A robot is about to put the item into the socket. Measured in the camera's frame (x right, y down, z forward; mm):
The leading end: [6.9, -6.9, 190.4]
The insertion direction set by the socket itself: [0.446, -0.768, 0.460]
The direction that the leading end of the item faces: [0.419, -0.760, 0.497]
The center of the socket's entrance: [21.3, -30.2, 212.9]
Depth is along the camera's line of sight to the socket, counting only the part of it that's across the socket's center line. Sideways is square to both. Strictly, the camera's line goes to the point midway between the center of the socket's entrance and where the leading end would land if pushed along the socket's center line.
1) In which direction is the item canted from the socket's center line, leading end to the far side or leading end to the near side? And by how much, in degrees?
far side, 2°

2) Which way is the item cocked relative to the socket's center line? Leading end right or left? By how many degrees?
left, 1°

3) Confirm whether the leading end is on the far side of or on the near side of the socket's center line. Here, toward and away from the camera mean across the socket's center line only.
near side
